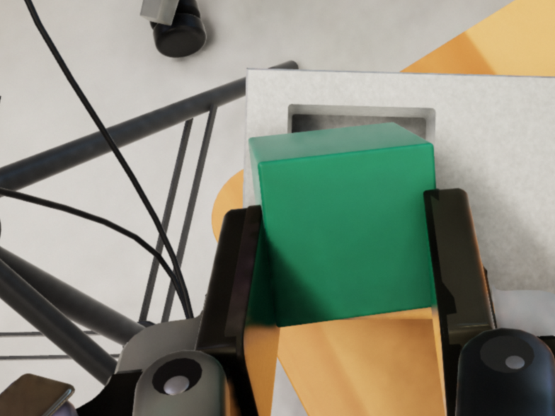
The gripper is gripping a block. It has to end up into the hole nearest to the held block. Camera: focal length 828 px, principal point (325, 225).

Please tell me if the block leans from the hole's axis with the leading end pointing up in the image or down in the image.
up
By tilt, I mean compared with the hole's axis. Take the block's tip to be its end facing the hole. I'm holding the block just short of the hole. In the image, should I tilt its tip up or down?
Down
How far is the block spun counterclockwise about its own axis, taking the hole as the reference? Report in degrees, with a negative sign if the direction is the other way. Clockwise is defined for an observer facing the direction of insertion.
8
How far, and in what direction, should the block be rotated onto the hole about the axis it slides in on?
8 degrees clockwise
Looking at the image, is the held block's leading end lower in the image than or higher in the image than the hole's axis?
lower
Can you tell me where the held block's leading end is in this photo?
(328, 200)
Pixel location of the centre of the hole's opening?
(360, 178)
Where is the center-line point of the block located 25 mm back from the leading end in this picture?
(349, 230)
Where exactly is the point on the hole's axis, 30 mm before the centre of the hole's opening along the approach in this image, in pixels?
(365, 171)
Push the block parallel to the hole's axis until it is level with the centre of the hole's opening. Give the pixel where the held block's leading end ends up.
(328, 200)
